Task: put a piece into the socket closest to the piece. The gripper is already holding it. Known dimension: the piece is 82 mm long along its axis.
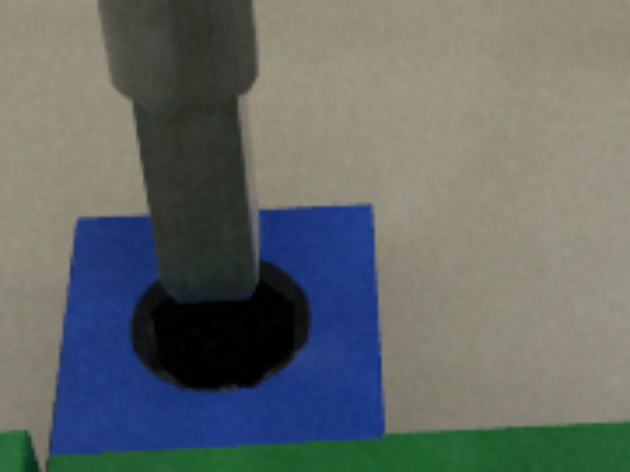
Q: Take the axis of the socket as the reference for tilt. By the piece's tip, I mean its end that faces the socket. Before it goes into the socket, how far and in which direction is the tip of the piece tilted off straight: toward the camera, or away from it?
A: 6° toward the camera
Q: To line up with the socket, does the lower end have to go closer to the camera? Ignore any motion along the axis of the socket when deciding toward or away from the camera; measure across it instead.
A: No
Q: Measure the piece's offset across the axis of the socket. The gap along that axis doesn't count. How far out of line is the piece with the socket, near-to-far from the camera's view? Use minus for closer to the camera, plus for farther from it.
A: -2 mm
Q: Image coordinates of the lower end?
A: (215, 279)
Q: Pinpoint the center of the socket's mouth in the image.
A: (220, 321)
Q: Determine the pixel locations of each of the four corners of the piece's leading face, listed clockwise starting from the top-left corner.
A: (175, 254), (257, 250), (255, 304), (171, 309)
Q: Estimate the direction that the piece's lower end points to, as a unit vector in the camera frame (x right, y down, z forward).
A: [0.03, 0.77, 0.63]
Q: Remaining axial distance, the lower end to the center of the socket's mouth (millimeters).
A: 7 mm
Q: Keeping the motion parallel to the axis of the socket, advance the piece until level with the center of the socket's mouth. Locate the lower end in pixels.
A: (223, 335)
